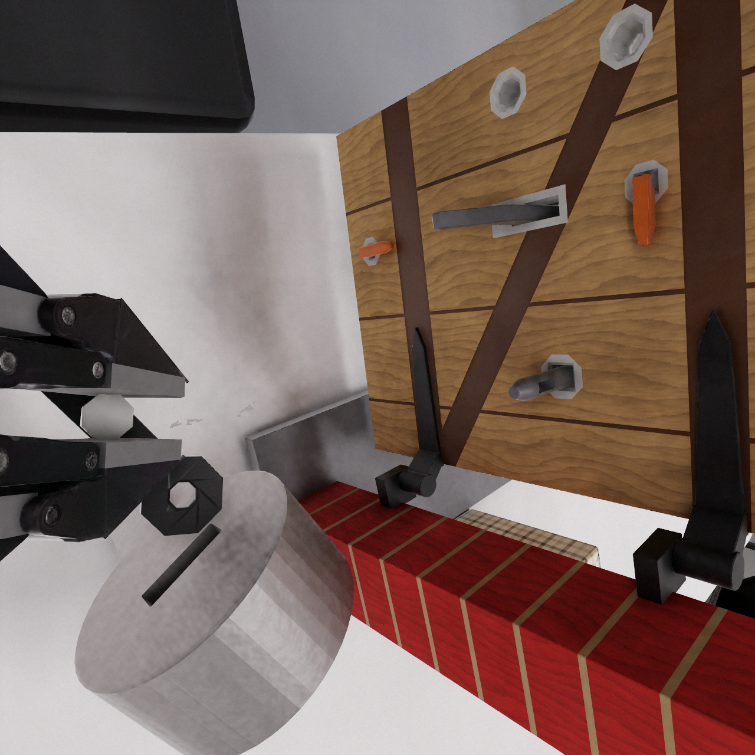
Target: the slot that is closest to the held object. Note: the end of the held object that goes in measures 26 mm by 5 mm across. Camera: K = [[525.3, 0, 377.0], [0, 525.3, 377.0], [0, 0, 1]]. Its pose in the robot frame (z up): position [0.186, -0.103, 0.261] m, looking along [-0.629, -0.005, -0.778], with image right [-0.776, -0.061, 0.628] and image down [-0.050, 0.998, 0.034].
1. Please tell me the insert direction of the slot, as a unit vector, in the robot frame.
[-0.69, 0.72, 0.00]
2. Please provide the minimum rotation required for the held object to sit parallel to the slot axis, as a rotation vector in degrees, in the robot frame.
[-8, -7, 0]
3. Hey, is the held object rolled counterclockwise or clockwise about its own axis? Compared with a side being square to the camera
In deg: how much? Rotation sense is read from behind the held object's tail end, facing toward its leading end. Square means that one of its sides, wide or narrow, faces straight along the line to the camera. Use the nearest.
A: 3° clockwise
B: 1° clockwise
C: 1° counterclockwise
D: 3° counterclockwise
D
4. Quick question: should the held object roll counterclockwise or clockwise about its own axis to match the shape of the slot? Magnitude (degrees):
Counterclockwise, 3°
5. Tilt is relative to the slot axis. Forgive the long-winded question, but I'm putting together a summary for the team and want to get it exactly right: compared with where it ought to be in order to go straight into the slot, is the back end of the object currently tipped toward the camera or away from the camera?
Away
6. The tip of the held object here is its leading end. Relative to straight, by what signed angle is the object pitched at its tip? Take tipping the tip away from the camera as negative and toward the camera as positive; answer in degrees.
+11°
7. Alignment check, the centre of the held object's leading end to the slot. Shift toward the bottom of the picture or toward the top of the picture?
Down
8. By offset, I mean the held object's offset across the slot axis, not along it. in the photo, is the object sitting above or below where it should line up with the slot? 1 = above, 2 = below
1
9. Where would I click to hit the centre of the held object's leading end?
x=208, y=520
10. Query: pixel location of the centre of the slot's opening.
x=182, y=562
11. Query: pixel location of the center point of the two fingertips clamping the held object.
x=139, y=417
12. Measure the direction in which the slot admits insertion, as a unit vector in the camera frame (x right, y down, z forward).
[0.49, 0.76, 0.43]
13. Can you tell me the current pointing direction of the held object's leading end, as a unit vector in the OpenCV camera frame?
[0.60, 0.75, 0.28]
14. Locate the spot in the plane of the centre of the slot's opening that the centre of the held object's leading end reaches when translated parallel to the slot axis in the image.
x=217, y=528
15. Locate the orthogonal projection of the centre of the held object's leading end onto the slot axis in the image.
x=173, y=553
